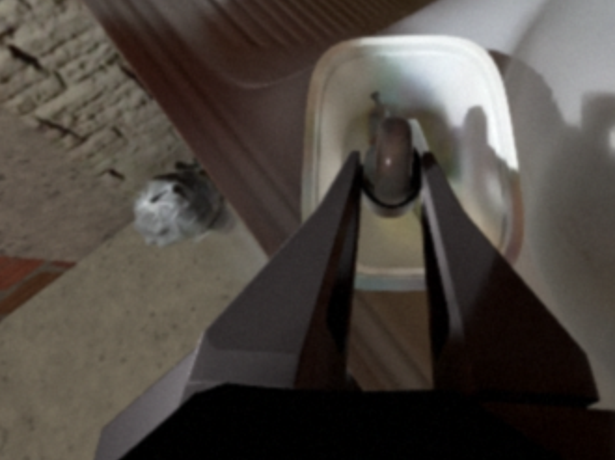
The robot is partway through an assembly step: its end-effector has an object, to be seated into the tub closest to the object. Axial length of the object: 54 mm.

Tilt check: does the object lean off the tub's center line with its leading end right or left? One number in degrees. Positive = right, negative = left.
+0.1
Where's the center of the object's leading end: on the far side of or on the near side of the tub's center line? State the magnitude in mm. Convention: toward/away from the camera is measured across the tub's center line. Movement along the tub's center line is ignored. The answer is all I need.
21 mm to the near side
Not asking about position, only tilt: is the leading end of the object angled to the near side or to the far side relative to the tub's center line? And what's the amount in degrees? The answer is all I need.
0.9° to the far side
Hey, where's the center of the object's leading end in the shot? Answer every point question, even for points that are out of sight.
(389, 189)
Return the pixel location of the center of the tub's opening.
(408, 146)
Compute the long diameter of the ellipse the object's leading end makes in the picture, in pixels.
59
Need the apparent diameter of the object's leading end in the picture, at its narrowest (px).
56
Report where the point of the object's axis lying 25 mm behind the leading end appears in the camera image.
(391, 172)
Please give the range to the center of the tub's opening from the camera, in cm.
15.8 cm
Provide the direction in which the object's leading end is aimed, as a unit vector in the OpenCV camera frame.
[0.04, 0.33, 0.94]
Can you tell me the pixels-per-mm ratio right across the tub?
2.3
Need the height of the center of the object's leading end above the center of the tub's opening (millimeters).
2
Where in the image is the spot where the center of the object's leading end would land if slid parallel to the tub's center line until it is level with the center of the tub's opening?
(389, 191)
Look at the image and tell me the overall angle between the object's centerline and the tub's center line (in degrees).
0.9
